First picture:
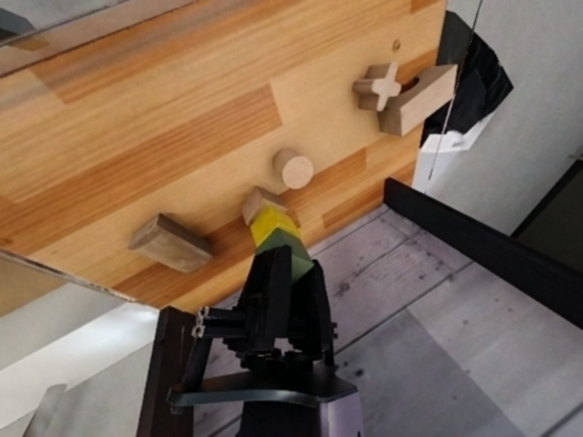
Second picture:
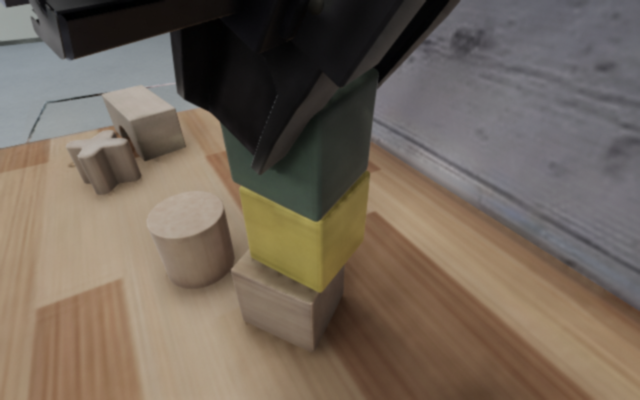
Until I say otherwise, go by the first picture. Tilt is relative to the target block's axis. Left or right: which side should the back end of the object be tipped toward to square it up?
Right
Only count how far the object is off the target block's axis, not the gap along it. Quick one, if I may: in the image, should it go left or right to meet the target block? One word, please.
right
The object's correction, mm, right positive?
3 mm
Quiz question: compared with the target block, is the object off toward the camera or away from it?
Toward it
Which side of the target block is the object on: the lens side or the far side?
the lens side
